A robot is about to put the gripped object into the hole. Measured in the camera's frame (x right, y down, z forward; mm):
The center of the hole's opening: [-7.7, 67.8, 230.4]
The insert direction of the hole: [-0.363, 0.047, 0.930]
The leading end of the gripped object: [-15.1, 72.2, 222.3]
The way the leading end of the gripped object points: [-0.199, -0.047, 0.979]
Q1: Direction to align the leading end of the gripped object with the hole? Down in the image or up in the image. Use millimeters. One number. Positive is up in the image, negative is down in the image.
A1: 4.8
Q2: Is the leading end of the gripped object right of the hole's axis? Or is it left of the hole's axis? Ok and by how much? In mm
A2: 9.7 mm left
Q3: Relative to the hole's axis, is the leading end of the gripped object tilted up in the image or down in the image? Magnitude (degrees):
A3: 6° up
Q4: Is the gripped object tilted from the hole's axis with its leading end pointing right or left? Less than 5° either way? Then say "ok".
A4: right
